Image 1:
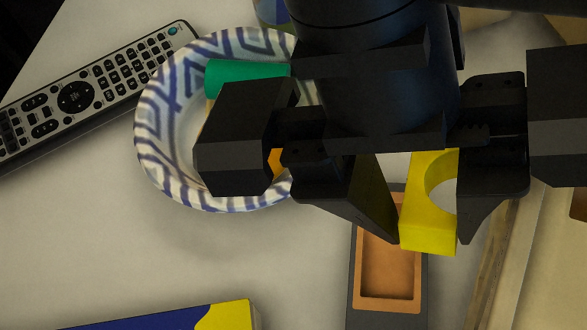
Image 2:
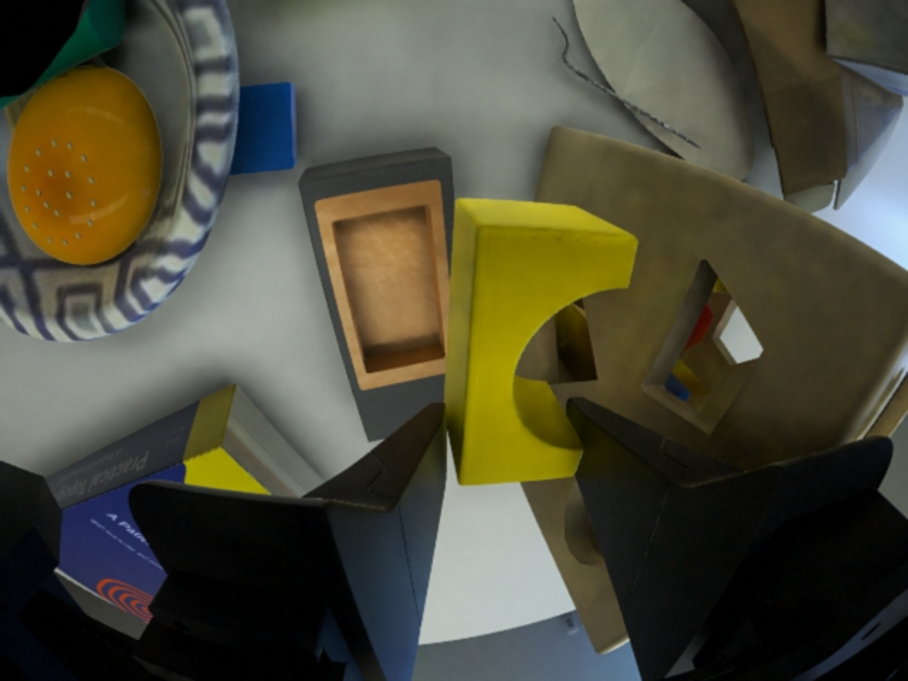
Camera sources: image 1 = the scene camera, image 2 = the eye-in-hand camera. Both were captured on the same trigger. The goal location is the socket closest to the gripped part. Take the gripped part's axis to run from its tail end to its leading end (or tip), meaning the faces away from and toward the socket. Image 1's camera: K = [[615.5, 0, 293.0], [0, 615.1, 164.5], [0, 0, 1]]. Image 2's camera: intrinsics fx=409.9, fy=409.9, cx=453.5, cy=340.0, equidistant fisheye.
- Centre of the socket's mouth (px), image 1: (388, 249)
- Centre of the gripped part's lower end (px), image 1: (435, 205)
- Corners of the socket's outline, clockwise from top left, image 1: (365, 201), (415, 204), (414, 300), (359, 296)
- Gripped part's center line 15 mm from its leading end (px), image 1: (434, 192)
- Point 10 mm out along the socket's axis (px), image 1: (388, 243)
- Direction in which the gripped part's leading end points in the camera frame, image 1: [0.22, 0.53, 0.82]
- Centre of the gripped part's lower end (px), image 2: (505, 317)
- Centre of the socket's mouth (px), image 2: (394, 296)
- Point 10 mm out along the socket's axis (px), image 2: (397, 310)
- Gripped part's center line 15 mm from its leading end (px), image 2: (520, 346)
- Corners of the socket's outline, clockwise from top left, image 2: (330, 221), (430, 203), (446, 357), (366, 374)
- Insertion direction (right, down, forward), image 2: [-0.24, -0.55, 0.80]
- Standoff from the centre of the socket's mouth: 44 mm
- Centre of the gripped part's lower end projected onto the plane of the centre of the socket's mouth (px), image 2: (461, 252)
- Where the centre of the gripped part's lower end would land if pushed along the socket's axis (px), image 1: (429, 232)
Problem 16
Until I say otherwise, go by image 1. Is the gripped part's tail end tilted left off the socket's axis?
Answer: Yes
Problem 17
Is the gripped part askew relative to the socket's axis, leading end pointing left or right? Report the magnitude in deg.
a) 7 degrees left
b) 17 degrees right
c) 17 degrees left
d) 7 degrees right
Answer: d
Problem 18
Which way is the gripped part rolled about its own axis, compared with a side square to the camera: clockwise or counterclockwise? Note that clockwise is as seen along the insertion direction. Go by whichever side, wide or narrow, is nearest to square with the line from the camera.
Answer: Clockwise
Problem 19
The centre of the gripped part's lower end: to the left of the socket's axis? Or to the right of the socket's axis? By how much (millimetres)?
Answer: 24 mm right
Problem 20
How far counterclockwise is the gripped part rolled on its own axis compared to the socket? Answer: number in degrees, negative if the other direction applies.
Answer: -8
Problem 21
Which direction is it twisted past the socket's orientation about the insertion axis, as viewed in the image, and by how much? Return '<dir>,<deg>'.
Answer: clockwise,8
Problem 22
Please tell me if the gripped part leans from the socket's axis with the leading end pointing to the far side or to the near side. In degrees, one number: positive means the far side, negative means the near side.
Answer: -5
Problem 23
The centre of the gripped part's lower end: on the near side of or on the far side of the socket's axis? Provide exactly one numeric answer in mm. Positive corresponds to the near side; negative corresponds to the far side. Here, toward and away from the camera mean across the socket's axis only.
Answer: -15
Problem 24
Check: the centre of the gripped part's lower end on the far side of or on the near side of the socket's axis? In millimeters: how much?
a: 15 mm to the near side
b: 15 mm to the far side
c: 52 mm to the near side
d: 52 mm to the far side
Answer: b
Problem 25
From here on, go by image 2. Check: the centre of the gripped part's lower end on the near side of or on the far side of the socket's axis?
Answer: Near side
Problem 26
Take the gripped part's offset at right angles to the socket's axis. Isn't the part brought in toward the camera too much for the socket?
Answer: Yes
